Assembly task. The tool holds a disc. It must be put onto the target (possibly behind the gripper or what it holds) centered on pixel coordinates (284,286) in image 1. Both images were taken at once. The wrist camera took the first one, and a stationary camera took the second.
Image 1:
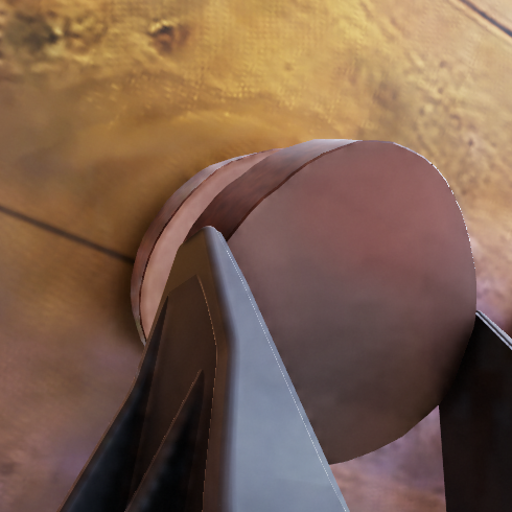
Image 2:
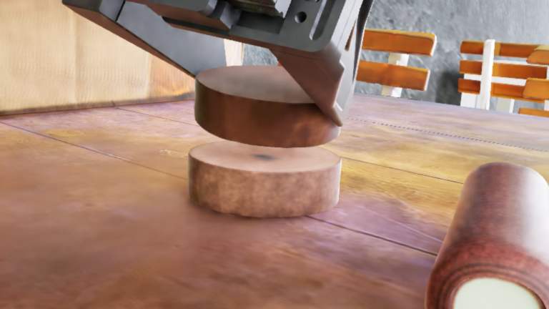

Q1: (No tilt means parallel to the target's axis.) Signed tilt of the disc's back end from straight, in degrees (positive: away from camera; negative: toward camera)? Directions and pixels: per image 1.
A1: +7°

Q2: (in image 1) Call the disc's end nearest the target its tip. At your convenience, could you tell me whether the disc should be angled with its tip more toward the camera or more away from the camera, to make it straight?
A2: Away

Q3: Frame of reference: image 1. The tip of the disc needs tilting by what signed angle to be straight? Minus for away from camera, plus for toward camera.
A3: -7°

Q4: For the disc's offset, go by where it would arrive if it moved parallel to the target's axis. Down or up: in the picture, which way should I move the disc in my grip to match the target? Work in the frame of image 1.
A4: down

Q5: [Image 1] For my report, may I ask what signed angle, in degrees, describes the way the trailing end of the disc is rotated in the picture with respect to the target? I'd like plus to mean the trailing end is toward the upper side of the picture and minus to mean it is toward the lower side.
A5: -6°

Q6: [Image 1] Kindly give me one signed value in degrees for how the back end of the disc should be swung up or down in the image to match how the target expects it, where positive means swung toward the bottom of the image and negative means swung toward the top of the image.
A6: -6°
